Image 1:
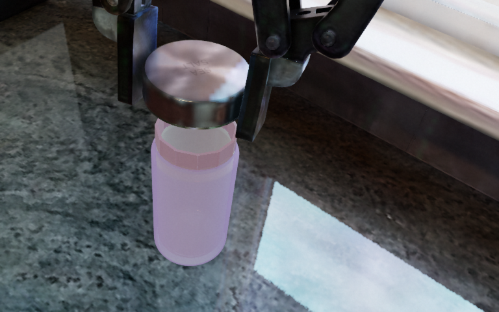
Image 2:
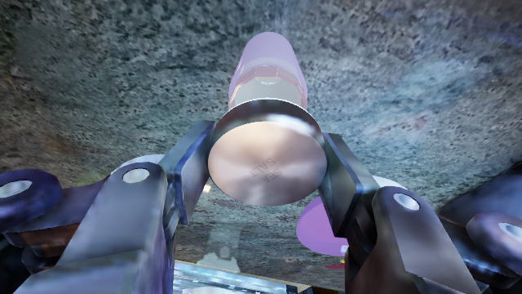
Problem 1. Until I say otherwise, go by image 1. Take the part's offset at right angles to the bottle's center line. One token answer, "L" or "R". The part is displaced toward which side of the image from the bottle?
L
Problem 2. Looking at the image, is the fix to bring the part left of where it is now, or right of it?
The fix is to bring it right.
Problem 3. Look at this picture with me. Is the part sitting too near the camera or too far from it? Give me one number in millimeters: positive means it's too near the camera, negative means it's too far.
+4.5 mm
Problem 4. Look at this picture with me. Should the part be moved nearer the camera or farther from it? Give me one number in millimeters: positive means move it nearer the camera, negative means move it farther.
-4.5 mm
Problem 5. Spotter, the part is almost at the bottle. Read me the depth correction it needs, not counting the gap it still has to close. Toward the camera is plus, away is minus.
-4.5 mm
